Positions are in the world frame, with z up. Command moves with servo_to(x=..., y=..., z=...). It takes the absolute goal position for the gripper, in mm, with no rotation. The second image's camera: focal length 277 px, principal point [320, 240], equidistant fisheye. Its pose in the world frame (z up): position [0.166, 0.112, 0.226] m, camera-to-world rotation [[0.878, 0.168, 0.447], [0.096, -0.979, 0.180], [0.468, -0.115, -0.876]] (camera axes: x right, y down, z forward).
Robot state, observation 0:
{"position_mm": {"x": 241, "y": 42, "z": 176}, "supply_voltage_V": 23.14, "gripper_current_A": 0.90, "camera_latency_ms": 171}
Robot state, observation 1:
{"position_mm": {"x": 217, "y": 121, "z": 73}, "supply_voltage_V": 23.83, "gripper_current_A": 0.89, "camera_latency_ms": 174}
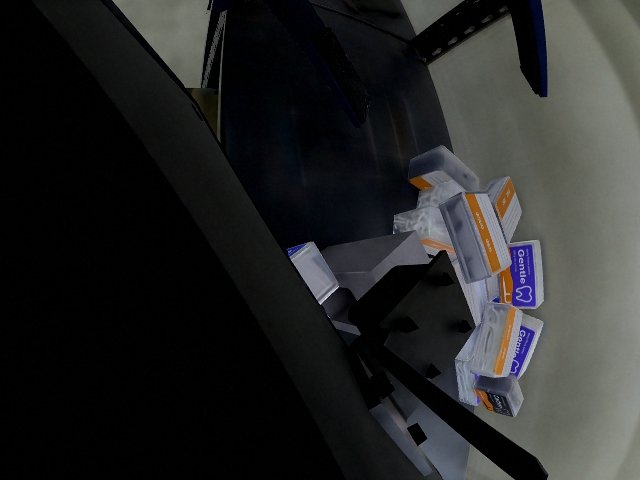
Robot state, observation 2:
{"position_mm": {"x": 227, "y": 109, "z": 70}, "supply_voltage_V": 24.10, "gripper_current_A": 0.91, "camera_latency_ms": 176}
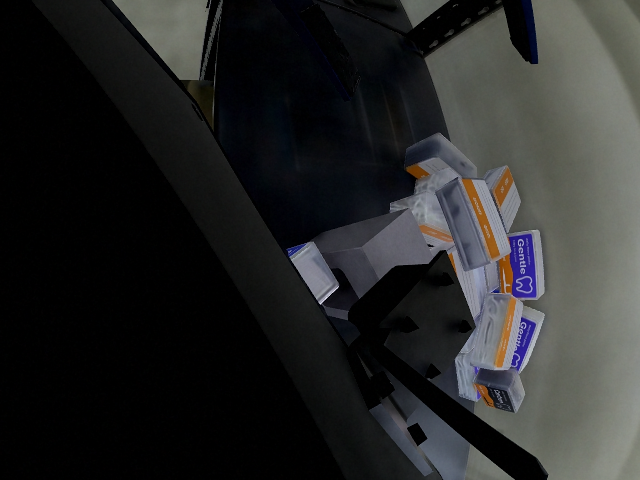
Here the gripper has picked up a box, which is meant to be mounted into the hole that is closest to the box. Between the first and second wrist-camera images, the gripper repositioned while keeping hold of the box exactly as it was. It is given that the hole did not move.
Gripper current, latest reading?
0.91 A

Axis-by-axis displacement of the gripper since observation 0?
{"x": -14, "y": 67, "z": -106}
